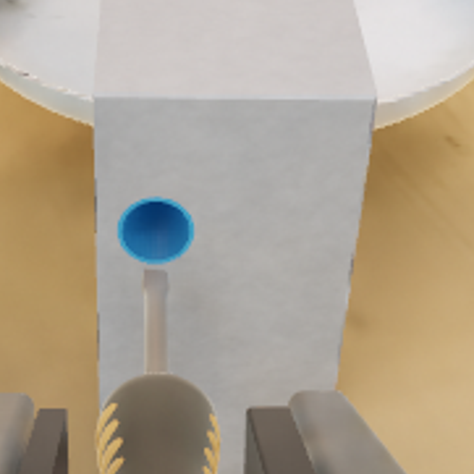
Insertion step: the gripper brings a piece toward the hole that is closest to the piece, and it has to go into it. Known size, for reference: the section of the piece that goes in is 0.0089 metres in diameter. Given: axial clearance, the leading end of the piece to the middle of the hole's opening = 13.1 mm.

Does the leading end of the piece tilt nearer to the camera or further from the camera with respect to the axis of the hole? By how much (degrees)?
Further, 11°

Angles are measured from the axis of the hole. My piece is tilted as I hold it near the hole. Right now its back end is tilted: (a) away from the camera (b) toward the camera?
b

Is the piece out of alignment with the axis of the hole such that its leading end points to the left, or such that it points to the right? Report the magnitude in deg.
Left, 1°

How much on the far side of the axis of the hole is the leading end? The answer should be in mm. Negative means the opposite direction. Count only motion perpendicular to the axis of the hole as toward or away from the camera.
-2.0
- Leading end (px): (155,272)
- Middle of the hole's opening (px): (155,231)
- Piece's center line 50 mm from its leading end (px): (159,464)
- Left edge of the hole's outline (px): (121,231)
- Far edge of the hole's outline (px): (155,260)
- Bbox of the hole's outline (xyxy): [121, 201, 189, 260]
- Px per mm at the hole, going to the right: 7.0
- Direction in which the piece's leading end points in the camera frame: [0.01, -0.53, 0.85]
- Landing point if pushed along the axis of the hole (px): (155,219)
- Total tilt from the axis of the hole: 12°
